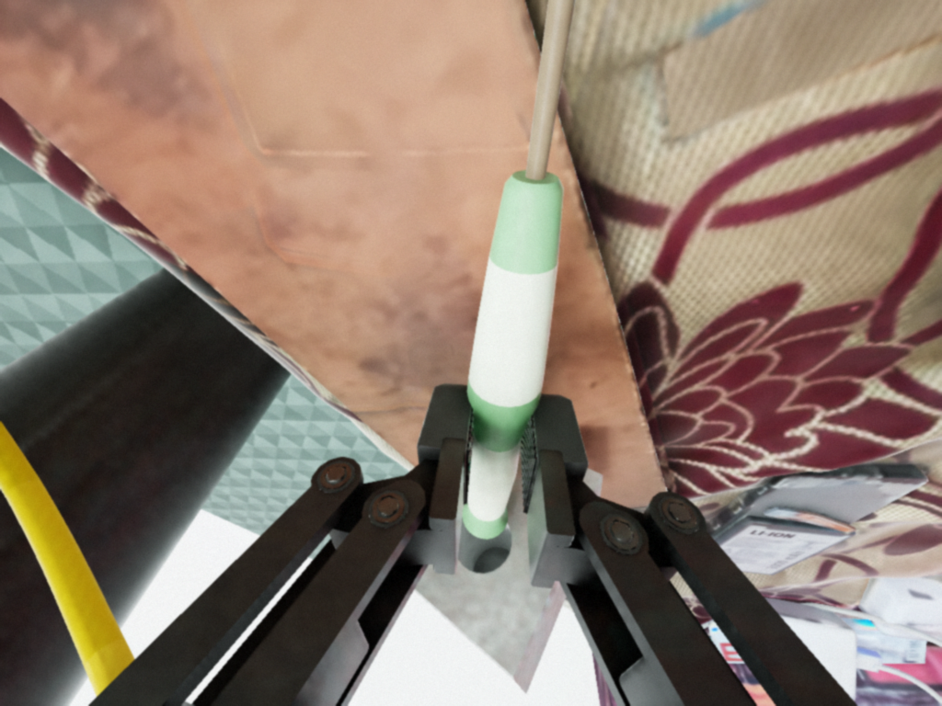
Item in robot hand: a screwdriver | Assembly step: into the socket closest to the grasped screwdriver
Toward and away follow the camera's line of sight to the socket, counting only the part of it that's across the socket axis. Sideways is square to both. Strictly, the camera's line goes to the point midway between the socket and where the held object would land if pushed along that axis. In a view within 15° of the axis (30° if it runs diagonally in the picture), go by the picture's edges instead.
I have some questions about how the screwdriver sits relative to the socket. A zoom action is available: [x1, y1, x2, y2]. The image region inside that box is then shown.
[390, 410, 590, 610]
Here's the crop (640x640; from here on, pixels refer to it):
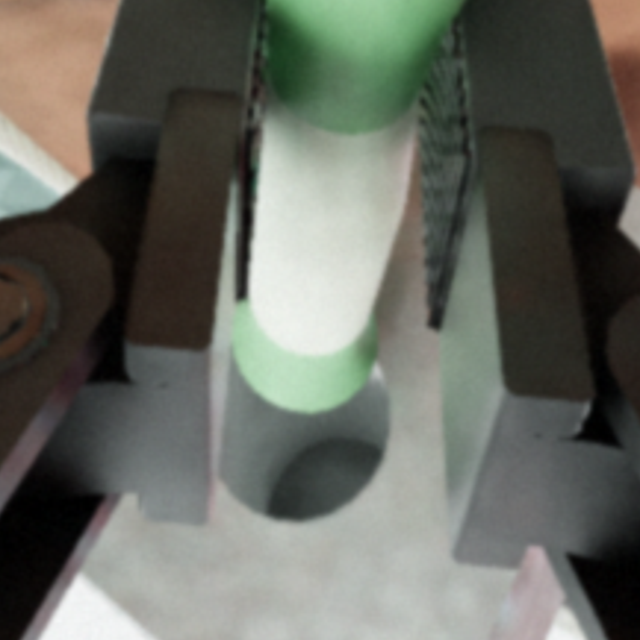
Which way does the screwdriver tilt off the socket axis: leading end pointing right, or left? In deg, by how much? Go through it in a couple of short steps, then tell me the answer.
Leading end at (303, 340)
50 mm back along its center line: (344, 65)
If it were straight, that would be at (194, 47)
The difference has a component of 128.6 px right
At about 13.8 px/mm, that's 128.6 / 13.8 = 9.3 mm
Its back end leans asin(9.3 / 50) = 11° that way, so its leading end points left
So: left, 11°
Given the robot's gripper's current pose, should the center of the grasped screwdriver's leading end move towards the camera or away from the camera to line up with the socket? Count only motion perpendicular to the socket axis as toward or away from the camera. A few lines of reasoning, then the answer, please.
Leading end at (303, 340), socket at (296, 414)
Gap along the axis ≈ 2.9 mm
Pushed straight in, it lands at (308, 352)
Its miss has a component of 51.0 px away from the camera
Scale that way ≈ 9.95 px/mm
Offset = 51.0 / 9.95 = 5.1 mm
So: towards
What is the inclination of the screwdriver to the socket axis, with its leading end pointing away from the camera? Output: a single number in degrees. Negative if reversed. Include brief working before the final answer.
Leading end at (303, 340)
50 mm back along its center line: (344, 65)
If it were straight, that would be at (194, 47)
The difference has a component of 66.1 px towards the camera
At about 11.12 px/mm, that's 66.1 / 11.12 = 5.9 mm
Its back end leans asin(5.9 / 50) = 7° that way, so its leading end points away from the camera
So: +7
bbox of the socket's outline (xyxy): [204, 319, 390, 521]
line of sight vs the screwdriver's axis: 21°
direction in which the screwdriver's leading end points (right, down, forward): [-0.03, 0.73, 0.69]
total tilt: 13°
